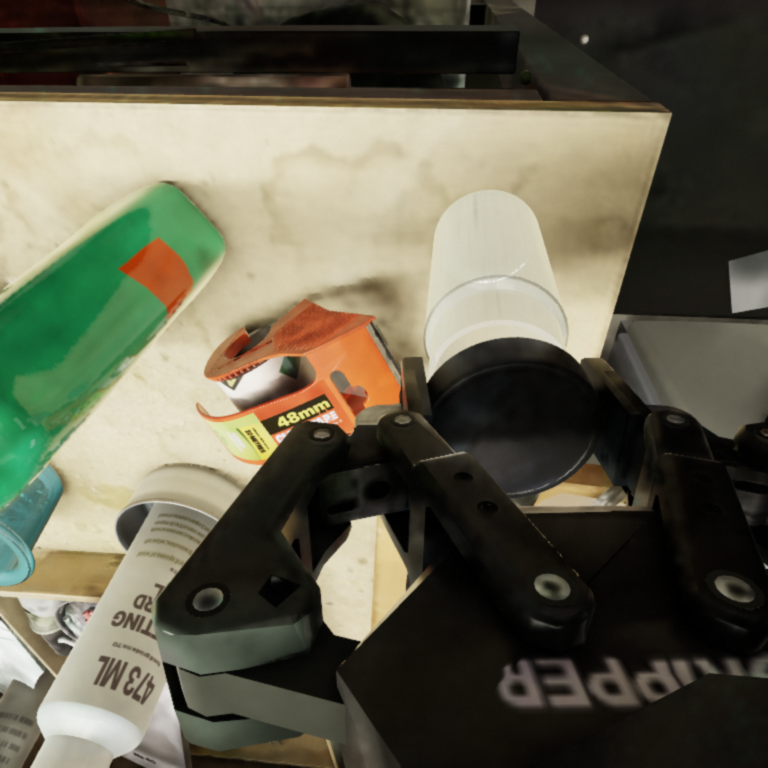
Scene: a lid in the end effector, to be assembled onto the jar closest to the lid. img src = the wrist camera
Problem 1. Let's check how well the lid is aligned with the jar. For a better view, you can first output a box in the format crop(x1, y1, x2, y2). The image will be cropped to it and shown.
crop(340, 240, 630, 530)
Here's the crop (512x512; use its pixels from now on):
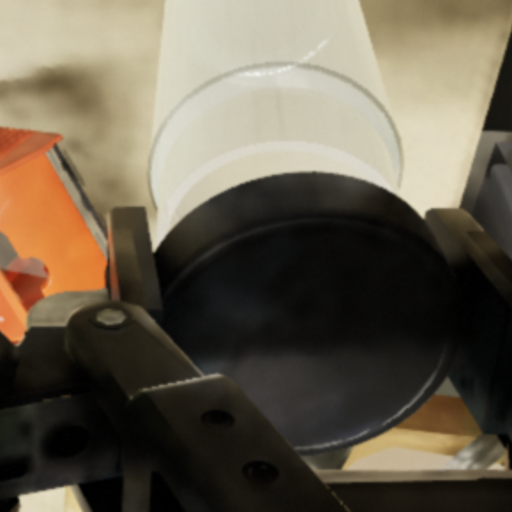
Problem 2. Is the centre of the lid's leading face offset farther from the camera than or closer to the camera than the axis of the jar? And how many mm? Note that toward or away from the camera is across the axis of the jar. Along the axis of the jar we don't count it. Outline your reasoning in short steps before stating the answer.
Leading end at (289, 301), jar at (279, 246)
Gap along the axis ≈ 3.2 mm
Pushed straight on, it lands at (288, 289)
Its miss has a component of 43.1 px farther from the camera
Scale that way ≈ 4.65 px/mm
Offset = 43.1 / 4.65 = 9.3 mm
Answer: farther, 9.3 mm
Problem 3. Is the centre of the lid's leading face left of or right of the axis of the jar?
right
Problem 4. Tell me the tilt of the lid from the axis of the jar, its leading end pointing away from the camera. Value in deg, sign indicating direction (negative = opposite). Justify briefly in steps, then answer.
If it were straight, the lid would be seen about 40° from end-on
It's seen about 39° from end-on
Its back end leans 40 - 39 = 1° closer to the camera, so its leading end points farther from the camera
Answer: 1
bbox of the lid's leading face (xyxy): [139, 170, 444, 411]
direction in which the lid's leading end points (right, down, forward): [0.01, -0.57, 0.82]
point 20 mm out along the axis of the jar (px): (286, 327)
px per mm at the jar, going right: 6.2
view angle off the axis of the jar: 37 deg
